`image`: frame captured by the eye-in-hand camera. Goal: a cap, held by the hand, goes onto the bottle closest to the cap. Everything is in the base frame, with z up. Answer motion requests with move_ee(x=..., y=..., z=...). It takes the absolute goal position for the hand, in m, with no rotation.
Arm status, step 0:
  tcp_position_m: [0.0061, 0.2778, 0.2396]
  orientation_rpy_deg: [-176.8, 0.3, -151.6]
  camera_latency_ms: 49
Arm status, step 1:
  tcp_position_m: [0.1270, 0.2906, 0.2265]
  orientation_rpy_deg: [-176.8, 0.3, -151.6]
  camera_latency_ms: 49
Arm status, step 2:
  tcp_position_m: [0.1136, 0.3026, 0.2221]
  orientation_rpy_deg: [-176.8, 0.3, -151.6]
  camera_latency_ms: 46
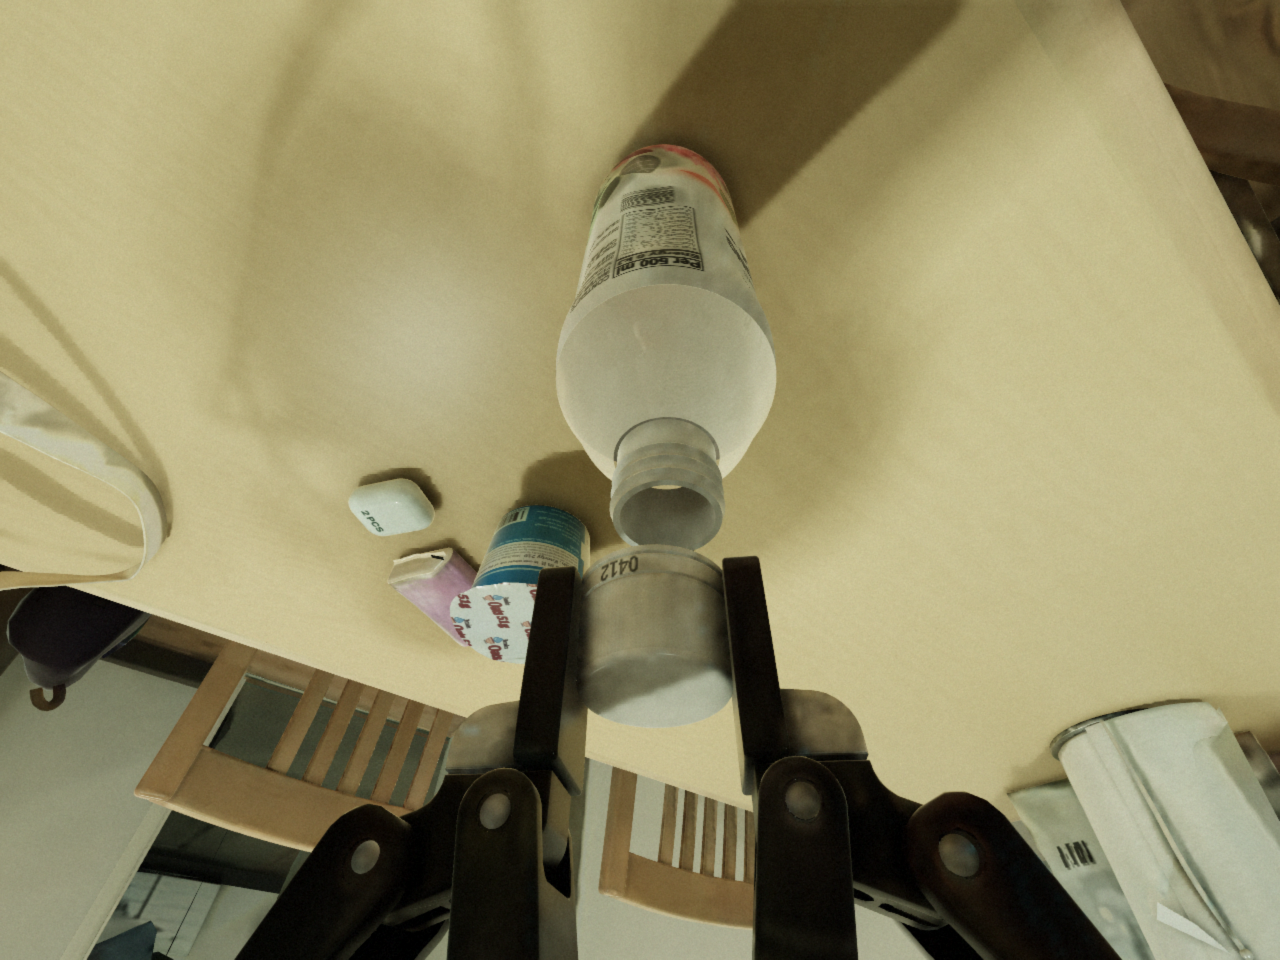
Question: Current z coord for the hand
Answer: 0.2221

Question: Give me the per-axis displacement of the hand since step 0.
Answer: [0.1075, 0.0248, -0.0175]

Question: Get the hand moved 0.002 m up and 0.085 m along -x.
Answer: move_ee(x=0.0286, y=0.3026, z=0.2241)
